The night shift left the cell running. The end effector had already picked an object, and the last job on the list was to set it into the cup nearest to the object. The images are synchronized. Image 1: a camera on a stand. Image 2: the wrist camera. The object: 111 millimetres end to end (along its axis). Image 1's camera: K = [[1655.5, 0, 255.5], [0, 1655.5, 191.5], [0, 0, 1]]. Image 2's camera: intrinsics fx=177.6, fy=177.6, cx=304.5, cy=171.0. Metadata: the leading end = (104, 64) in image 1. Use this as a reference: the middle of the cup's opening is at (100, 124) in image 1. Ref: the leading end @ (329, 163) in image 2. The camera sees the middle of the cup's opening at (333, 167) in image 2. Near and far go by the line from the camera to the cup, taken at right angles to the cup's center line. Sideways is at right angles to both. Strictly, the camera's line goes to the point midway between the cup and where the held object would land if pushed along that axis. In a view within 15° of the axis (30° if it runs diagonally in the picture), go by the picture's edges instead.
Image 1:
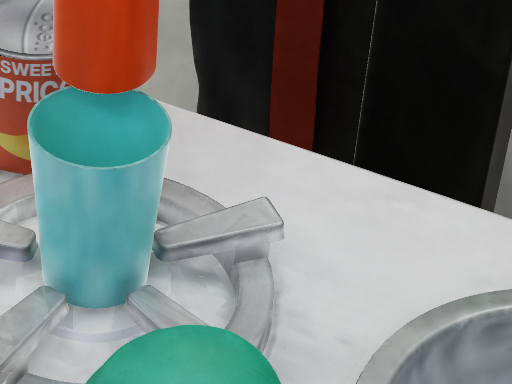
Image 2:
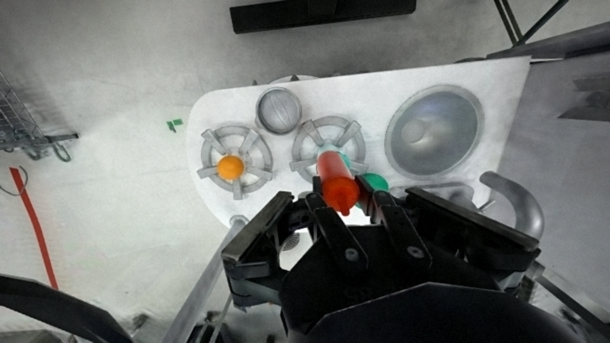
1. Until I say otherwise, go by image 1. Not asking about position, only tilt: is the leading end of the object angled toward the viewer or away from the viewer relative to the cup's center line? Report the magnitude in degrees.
Away, 1°
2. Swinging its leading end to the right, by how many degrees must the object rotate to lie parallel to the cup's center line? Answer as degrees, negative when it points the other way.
0
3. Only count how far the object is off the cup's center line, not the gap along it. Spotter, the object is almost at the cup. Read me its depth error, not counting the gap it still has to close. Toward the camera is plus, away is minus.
-14 mm
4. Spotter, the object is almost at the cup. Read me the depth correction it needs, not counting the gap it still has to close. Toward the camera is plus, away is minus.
+14 mm
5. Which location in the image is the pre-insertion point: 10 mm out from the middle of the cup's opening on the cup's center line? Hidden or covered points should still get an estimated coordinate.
(100, 100)
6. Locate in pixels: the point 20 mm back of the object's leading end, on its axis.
(106, 15)
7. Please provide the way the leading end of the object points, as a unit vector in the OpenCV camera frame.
[-0.08, 0.77, 0.64]
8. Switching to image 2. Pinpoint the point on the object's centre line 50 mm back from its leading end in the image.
(334, 178)
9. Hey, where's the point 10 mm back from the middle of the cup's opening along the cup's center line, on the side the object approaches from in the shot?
(333, 170)
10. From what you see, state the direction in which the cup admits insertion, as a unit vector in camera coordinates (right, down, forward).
[0.03, -0.36, 0.93]
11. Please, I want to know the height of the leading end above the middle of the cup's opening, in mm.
15 mm
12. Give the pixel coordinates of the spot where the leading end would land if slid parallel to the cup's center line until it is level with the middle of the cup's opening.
(328, 159)
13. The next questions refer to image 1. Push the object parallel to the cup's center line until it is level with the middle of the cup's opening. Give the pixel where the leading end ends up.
(103, 100)
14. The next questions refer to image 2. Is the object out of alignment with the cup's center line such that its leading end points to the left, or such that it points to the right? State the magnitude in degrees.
0°
